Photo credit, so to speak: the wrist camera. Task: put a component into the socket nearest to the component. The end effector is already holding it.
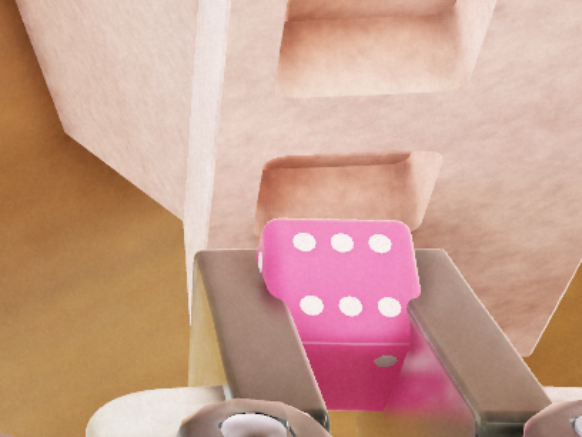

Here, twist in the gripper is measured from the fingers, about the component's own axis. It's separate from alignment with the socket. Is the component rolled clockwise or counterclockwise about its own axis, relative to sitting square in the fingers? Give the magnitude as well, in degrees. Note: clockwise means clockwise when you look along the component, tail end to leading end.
Clockwise, 2°
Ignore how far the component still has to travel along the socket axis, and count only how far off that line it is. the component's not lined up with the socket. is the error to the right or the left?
to the left
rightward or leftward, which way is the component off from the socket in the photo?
leftward
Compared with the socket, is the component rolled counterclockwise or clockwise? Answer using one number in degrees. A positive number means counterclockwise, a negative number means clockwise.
-5
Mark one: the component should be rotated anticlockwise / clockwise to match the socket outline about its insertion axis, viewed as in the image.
anticlockwise
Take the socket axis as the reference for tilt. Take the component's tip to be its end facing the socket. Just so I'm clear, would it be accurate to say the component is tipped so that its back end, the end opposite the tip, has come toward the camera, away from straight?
Yes
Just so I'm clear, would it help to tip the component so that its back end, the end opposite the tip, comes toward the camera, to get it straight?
No
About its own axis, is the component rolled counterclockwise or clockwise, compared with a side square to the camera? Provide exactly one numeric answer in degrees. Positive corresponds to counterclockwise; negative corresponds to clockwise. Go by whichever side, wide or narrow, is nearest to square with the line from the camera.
-15
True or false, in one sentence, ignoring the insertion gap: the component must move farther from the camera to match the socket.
True, it must move farther from the camera.
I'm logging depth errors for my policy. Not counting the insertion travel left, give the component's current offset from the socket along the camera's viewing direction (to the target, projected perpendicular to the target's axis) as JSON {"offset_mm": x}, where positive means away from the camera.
{"offset_mm": -3.6}
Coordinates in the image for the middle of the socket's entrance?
[344, 196]
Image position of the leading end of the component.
[324, 254]
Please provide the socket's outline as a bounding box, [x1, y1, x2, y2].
[251, 149, 446, 239]
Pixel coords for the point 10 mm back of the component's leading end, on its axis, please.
[335, 341]
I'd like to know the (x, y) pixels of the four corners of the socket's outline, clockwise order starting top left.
[263, 156], [446, 149], [418, 233], [251, 239]
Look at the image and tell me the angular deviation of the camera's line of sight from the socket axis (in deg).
62°
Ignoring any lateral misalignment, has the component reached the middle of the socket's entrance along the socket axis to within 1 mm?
No
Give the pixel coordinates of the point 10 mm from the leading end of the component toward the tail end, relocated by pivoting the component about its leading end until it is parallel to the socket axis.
[334, 348]
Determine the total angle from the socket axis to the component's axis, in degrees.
8°
